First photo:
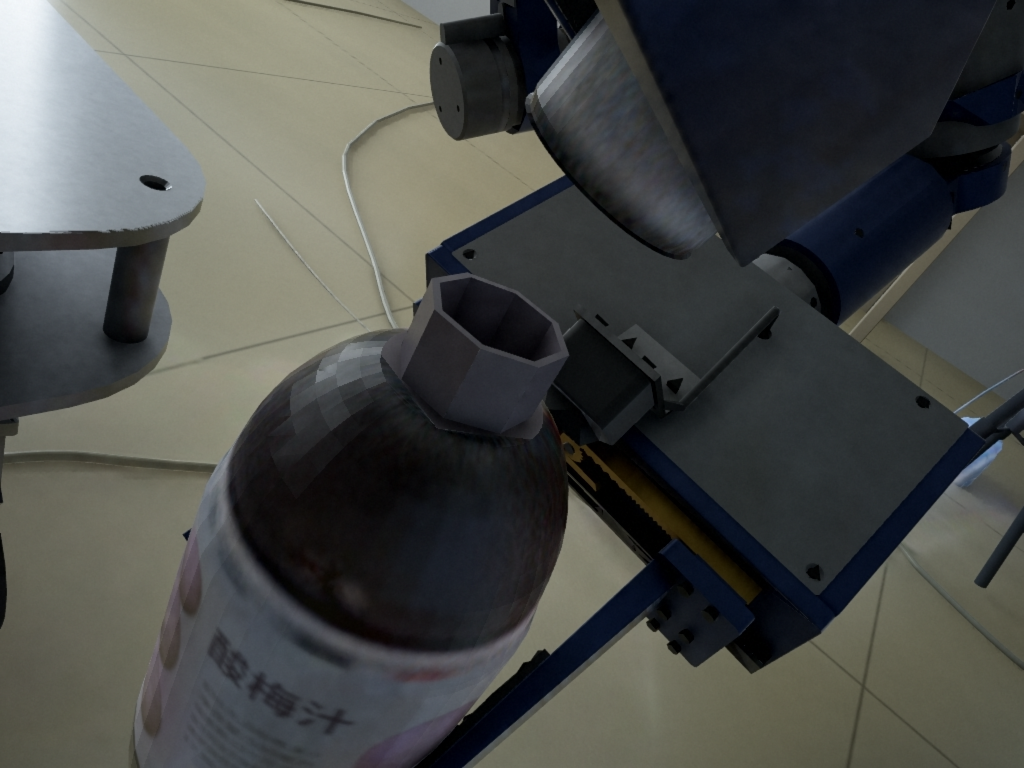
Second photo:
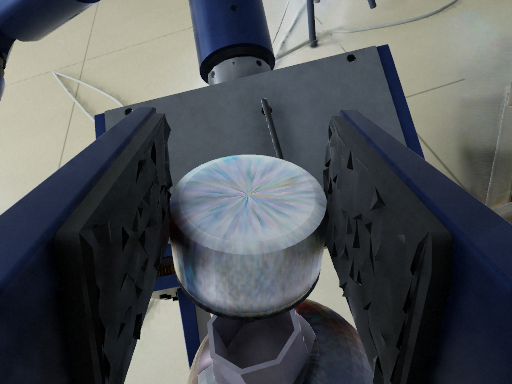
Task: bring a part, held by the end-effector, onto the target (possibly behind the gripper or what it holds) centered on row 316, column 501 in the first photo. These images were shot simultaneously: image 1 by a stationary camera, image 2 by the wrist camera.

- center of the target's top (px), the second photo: (251,326)
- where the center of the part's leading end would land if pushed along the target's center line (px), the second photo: (275,329)
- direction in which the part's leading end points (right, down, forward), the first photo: [-0.62, 0.58, 0.54]
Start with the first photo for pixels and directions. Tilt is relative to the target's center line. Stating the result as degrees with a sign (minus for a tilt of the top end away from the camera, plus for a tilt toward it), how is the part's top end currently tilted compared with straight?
+3.8°
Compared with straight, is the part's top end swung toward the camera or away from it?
The top end is swung toward the camera.
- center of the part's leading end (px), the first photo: (613,174)
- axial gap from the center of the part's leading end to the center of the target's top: 3.06 cm
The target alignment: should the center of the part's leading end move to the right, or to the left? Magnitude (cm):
left, 0.44 cm
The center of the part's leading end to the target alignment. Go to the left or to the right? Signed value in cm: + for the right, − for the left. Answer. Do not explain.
-0.44
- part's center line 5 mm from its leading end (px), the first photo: (638,147)
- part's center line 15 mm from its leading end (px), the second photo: (247,207)
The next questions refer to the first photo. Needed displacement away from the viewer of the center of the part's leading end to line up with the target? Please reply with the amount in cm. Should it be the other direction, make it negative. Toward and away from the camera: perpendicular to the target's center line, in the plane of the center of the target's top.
0.52
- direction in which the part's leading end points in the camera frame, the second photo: [0.00, 0.78, 0.62]
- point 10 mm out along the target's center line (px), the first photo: (527,267)
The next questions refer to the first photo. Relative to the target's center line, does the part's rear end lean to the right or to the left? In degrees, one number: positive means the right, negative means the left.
13.5
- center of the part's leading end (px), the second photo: (248,259)
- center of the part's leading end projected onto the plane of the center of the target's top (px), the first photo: (517,341)
